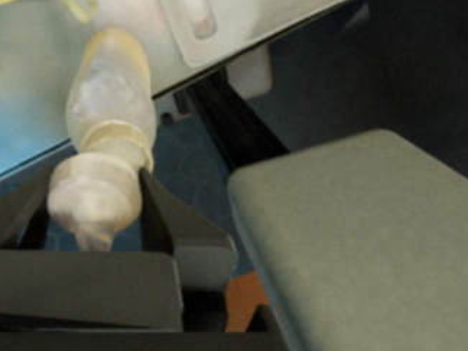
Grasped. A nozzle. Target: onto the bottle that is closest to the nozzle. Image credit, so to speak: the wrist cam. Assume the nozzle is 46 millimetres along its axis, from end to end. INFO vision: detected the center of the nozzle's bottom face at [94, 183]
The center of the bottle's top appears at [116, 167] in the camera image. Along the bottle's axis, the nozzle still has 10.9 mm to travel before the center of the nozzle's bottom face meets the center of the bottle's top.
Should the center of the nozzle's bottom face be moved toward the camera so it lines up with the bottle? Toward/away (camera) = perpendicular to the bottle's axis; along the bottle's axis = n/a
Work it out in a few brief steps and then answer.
Leading end at [94, 183], bottle at [116, 167]
Gap along the axis ≈ 10.9 mm
Pushed straight on, it lands at [95, 170]
Its miss has a component of 3.9 px away from the camera
Scale that way ≈ 1.57 px/mm
Offset = 3.9 / 1.57 = 2.5 mm
Answer: Yes

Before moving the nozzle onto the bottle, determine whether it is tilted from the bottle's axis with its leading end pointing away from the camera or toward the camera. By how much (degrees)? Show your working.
Leading end at [94, 183]
30 mm back along its center line: [90, 233]
If it were straight, that would be at [91, 224]
The difference has a component of 9.0 px away from the camera
At about 1.75 px/mm, that's 9.0 / 1.75 = 5.1 mm
Its rear end leans asin(5.1 / 30) = 10° that way, so its leading end points toward the camera
Answer: Toward, 10°

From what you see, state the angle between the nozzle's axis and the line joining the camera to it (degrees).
46°

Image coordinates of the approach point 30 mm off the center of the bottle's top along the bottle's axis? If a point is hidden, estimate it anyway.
[117, 204]
